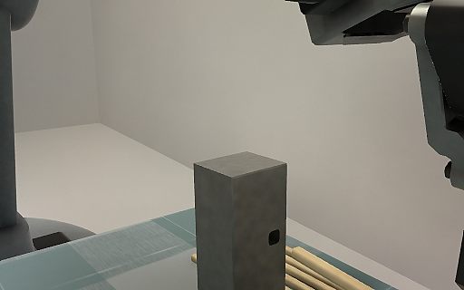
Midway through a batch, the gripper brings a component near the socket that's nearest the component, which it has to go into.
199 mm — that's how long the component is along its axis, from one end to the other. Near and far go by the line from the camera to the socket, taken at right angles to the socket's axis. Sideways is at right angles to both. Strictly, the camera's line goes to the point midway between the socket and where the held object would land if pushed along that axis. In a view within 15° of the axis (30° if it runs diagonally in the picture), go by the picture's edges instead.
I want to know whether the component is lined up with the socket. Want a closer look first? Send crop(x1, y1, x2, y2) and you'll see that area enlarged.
crop(240, 150, 380, 290)
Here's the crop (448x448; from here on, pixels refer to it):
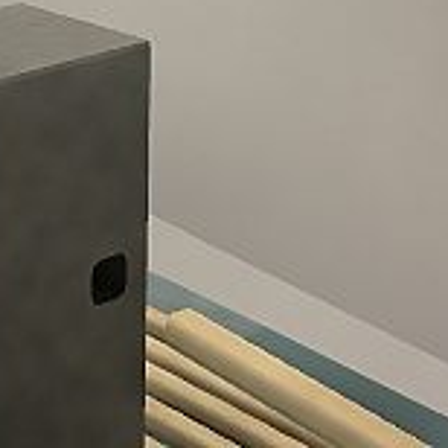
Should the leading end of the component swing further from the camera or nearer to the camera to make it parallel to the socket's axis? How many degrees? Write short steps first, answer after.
If it were straight, the component would be seen about 52° from end-on
It's seen about 52° from end-on
Its tail end leans 52 - 52 = 0°
Answer: 0°
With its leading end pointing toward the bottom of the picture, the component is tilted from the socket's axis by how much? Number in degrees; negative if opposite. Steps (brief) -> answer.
Leading end at (176, 325)
30 mm back along its center line: (327, 415)
If it were straight, that would be at (334, 402)
The difference has a component of 14.1 px toward the bottom of the picture
At about 7.32 px/mm, that's 14.1 / 7.32 = 1.9 mm
Its tail end leans asin(1.9 / 30) = 4° that way, so its leading end points toward the top of the picture
Answer: -4
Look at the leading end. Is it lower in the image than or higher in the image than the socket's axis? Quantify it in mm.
2.0 mm lower
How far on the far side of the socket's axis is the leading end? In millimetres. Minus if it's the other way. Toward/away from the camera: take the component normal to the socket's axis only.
-1.7
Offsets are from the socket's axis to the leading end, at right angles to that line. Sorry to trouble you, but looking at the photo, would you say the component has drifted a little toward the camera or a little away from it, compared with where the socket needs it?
toward
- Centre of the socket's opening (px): (109, 279)
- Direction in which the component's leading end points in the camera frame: [-0.59, -0.24, 0.77]
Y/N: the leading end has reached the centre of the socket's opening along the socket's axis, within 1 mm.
No
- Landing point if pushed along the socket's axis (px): (97, 287)
